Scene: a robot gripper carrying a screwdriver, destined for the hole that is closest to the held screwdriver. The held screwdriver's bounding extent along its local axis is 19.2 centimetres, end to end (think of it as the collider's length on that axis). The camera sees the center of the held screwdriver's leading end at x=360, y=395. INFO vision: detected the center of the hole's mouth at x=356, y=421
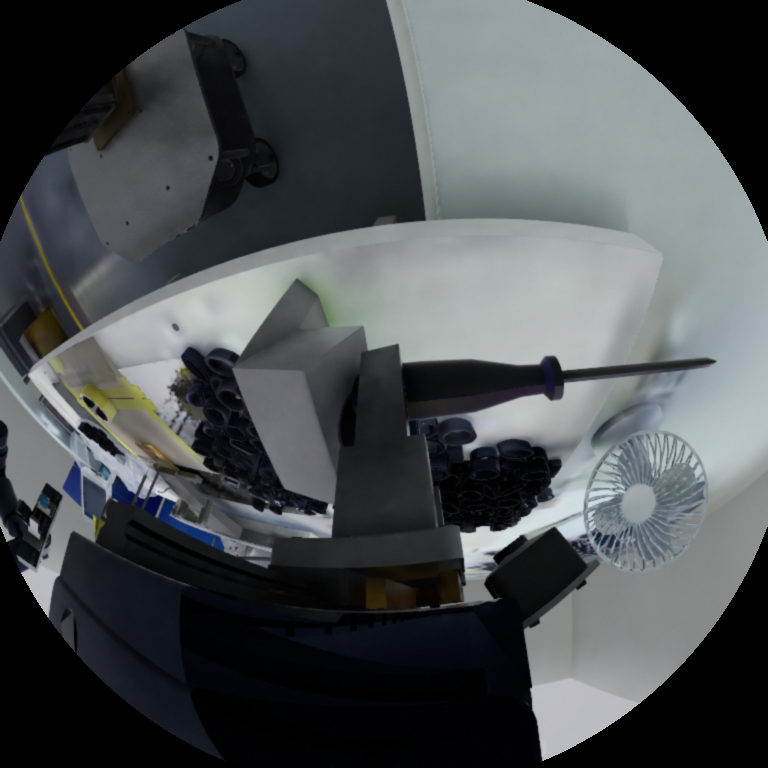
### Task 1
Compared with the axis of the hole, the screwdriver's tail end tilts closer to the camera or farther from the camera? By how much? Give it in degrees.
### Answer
2 degrees farther
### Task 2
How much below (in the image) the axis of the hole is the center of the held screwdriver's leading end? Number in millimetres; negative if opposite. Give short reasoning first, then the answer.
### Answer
Leading end at x=360, y=395, hole at x=356, y=421
Gap along the axis ≈ 1.3 mm
Pushed straight in, it lands at x=358, y=395
Its miss has a component of 25.9 px up in the image
Scale that way ≈ 2.09 px/mm
Offset = 25.9 / 2.09 = 12.4 mm
So: -12.4
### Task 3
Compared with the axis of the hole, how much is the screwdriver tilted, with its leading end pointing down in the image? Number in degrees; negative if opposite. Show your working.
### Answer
Leading end at x=360, y=395
50 mm back along its center line: x=468, y=386
If it were straight, that would be at x=467, y=403
The difference has a component of 17.2 px up in the image
At about 2.37 px/mm, that's 17.2 / 2.37 = 7.3 mm
Its tail end leans asin(7.3 / 50) = 8° that way, so its leading end points down in the image
So: 8
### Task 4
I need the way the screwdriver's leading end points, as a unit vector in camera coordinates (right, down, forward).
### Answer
[-0.94, 0.09, 0.33]
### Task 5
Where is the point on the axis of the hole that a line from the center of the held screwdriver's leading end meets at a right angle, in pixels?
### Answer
x=359, y=421
